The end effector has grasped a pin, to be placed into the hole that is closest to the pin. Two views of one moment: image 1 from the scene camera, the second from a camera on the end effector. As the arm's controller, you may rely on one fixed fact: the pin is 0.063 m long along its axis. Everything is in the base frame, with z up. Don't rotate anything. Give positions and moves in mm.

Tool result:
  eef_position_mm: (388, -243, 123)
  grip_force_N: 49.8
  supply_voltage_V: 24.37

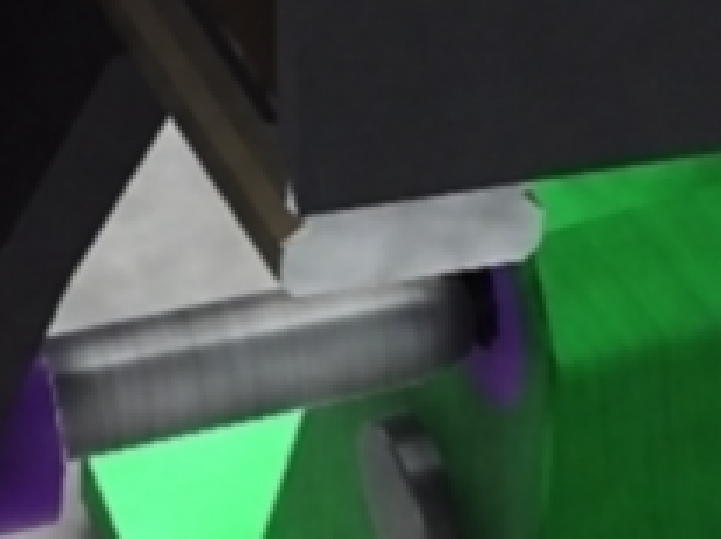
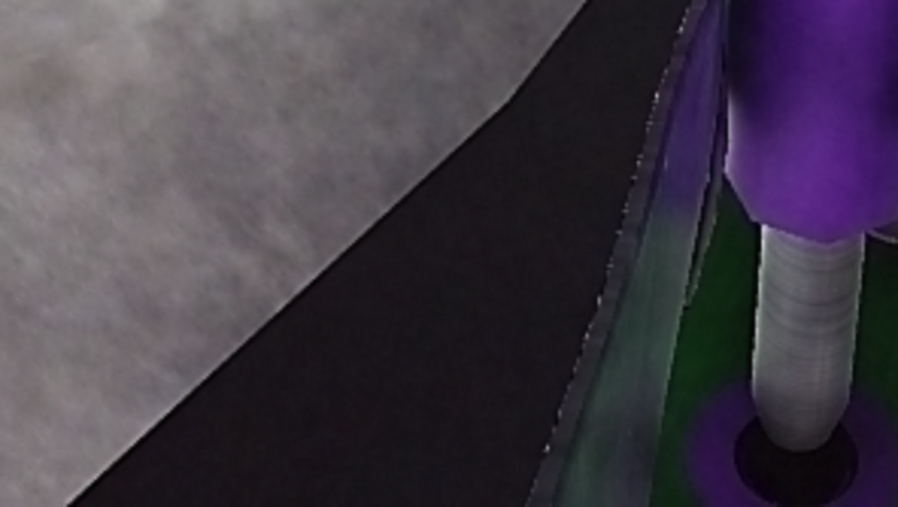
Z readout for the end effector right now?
123
